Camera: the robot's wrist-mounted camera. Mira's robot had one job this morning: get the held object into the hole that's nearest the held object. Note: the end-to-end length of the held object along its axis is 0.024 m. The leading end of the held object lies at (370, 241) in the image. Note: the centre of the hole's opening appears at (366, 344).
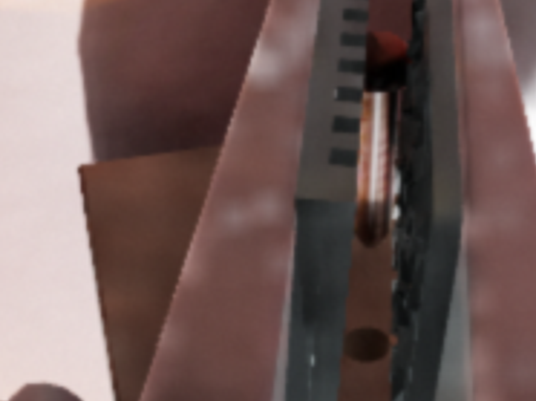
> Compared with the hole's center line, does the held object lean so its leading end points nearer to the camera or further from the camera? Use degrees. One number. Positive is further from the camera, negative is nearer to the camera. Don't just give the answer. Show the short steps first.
Leading end at (370, 241)
20 mm back along its center line: (377, 82)
If it were straight, that would be at (378, 80)
The difference has a component of 2.1 px nearer to the camera
At about 6.12 px/mm, that's 2.1 / 6.12 = 0.3 mm
Its tail end leans asin(0.3 / 20) = 1° that way, so its leading end points further from the camera
Final answer: +1

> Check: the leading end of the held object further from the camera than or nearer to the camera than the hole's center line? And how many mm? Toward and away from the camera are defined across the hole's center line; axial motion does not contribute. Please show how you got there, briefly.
Leading end at (370, 241), hole at (366, 344)
Gap along the axis ≈ 13.3 mm
Pushed straight in, it lands at (366, 332)
Its miss has a component of 12.3 px further from the camera
Scale that way ≈ 6.63 px/mm
Offset = 12.3 / 6.63 = 1.9 mm
Final answer: further, 1.9 mm

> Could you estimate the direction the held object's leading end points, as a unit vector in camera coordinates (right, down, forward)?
[-0.02, 0.76, 0.65]

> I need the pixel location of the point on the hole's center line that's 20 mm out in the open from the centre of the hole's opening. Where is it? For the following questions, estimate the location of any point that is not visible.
(373, 203)
